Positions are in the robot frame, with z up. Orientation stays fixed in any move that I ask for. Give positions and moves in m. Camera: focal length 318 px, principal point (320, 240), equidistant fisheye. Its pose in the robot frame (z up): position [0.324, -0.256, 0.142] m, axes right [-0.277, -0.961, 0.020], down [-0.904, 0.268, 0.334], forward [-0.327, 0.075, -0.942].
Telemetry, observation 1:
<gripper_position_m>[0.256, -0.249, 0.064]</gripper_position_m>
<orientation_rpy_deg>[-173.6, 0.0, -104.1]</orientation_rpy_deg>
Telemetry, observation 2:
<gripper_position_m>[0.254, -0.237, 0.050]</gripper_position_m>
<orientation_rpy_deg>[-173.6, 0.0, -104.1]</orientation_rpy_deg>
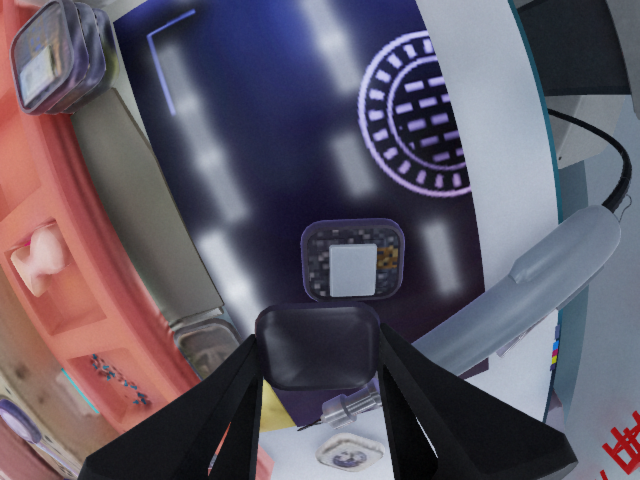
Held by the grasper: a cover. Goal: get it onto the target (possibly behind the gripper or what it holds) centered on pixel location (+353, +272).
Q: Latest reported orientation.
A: [-173.6, 0.0, -104.1]
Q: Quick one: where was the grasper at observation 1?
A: [0.256, -0.249, 0.064]
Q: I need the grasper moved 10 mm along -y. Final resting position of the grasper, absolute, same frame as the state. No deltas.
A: [0.254, -0.247, 0.050]
